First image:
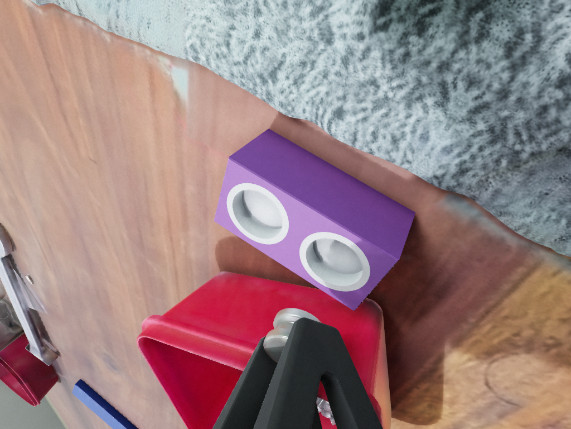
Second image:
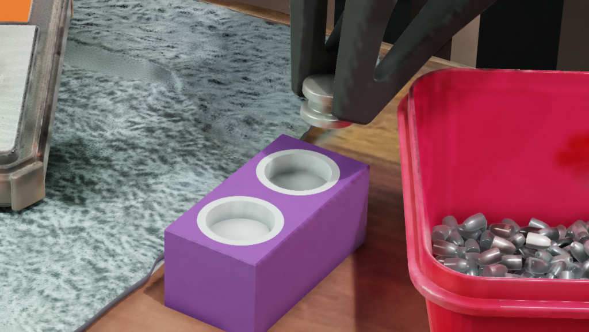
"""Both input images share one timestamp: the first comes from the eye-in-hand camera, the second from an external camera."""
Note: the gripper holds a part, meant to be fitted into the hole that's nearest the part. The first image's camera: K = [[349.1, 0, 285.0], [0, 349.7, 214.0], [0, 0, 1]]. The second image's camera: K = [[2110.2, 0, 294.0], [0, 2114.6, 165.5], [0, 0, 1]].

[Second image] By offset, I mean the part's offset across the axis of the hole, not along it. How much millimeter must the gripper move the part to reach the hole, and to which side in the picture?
8 mm to the left

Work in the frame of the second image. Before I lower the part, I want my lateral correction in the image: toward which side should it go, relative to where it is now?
The left.

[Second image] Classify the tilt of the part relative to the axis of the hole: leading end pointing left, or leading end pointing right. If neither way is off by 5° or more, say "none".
none

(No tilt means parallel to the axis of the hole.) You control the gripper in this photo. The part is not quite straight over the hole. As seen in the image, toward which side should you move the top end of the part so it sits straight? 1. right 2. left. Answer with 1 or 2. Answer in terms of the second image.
2

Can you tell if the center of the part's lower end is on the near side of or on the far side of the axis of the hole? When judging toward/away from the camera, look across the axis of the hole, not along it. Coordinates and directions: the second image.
Near side

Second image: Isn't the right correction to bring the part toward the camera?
No

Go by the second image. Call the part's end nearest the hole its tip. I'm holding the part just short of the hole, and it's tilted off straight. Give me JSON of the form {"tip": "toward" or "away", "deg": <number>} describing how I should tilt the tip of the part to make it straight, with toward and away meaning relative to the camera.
{"tip": "away", "deg": 6}

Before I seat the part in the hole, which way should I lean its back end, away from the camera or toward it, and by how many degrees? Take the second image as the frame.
Toward the camera, by 6 degrees.
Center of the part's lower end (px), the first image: [300, 325]
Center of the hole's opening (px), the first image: [333, 262]
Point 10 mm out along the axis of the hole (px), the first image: [322, 282]
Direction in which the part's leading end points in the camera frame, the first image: [0.36, -0.57, 0.74]
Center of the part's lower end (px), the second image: [328, 116]
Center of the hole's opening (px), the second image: [298, 171]
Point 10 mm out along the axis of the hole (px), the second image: [299, 144]
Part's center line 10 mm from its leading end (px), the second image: [331, 86]
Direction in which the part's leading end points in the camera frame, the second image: [-0.08, 0.89, 0.46]
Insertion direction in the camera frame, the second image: [-0.03, 0.84, 0.54]
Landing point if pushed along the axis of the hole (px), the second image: [325, 179]
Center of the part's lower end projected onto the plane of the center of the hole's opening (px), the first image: [326, 279]
